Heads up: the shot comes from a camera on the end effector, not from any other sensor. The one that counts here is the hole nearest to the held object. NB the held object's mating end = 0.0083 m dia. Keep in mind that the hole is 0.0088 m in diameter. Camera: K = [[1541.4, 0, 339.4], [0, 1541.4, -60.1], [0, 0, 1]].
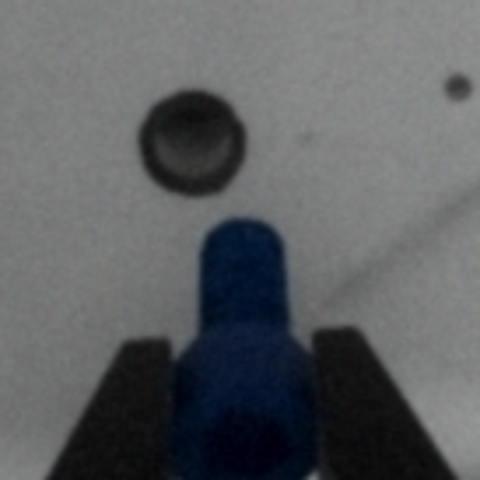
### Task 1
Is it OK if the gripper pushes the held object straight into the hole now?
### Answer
No. Swing the held object's tail end 13° toward the camera, pivoting on its leading end. Move the held object 5.2 mm left and 1.6 mm toward the camera. Then slide it straight in.
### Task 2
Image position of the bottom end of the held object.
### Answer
[242, 250]
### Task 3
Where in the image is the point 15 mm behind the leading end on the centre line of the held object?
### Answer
[244, 343]
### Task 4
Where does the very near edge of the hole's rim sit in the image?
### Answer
[192, 107]
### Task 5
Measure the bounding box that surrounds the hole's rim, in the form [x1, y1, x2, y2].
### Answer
[155, 108, 230, 180]
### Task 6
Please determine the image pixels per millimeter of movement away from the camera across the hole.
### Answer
8.2
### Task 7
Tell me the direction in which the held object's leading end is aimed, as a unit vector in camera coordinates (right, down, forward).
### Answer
[-0.08, -0.37, 0.93]
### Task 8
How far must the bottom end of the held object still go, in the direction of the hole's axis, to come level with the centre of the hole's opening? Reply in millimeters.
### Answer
31.4 mm
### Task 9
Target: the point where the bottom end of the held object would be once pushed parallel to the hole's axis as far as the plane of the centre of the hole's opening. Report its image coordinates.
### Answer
[237, 156]
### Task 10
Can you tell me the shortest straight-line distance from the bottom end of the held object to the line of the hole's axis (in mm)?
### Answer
5.5
